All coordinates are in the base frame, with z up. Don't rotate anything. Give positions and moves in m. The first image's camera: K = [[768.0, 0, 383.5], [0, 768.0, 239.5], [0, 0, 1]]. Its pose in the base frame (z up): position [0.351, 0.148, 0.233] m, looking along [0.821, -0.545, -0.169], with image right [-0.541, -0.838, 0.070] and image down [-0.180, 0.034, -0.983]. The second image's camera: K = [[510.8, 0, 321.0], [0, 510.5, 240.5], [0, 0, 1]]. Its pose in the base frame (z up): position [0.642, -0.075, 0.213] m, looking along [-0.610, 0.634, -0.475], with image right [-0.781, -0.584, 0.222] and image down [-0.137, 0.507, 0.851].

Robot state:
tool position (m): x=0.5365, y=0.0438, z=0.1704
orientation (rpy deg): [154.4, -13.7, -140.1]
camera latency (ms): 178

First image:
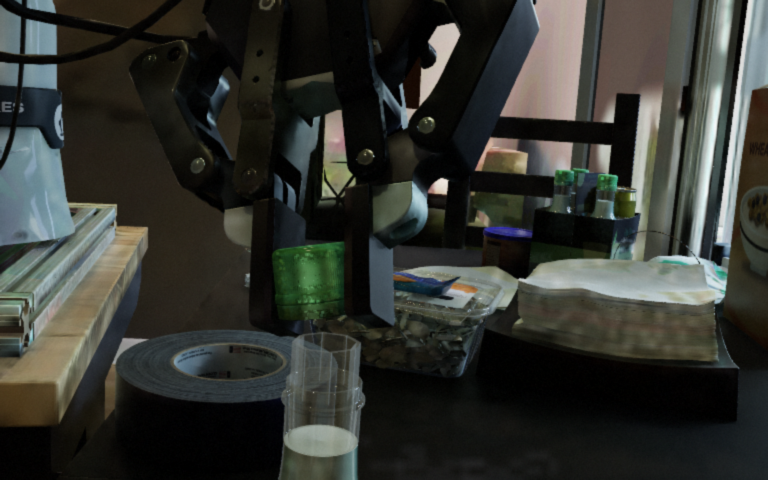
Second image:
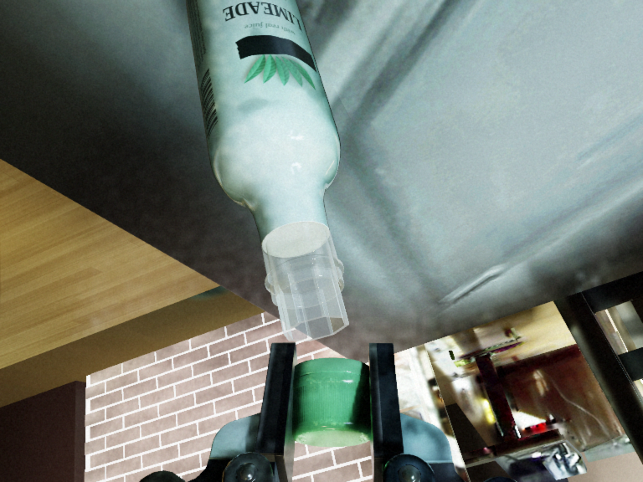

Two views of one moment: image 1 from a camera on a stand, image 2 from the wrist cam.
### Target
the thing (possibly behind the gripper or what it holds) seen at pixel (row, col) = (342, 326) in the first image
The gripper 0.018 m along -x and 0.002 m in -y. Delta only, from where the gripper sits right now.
x=-0.0180, y=-0.0020, z=0.0000
